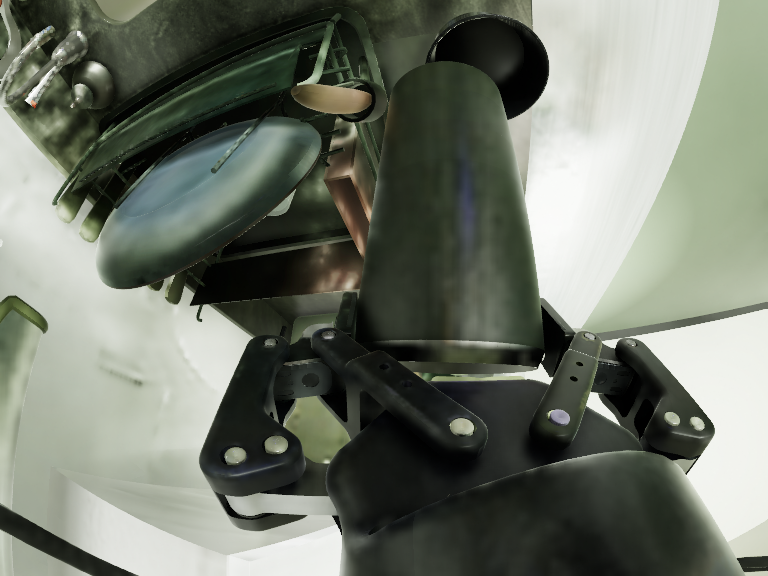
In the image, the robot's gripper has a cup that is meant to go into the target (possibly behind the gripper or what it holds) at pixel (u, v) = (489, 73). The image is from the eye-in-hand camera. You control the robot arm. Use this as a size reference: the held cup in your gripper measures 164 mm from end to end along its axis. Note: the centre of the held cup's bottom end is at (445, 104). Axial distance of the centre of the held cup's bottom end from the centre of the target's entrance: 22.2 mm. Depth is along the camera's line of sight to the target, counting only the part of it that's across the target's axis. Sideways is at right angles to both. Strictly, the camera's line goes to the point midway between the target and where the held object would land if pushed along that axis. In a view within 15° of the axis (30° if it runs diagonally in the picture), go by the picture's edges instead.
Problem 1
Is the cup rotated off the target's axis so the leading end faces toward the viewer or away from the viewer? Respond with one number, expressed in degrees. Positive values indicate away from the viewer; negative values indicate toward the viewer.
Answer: -10
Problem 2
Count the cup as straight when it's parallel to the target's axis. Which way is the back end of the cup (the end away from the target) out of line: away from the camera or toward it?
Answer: Away from the camera
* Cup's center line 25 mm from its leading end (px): (447, 132)
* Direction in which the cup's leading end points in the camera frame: [0.06, -0.95, 0.30]
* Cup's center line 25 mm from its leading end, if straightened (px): (450, 125)
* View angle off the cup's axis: 42°
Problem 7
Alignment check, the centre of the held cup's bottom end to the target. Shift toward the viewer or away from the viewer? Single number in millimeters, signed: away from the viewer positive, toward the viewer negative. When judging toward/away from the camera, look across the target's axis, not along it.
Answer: -1.3
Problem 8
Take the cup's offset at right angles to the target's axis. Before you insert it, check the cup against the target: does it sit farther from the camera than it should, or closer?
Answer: Farther
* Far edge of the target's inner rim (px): (503, 119)
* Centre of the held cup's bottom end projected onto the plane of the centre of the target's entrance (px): (442, 89)
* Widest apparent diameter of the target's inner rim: 118 px
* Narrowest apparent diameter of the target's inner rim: 104 px
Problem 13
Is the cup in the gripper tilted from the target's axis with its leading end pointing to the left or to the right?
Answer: Right
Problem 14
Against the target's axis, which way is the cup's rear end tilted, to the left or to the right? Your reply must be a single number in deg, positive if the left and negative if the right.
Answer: 8
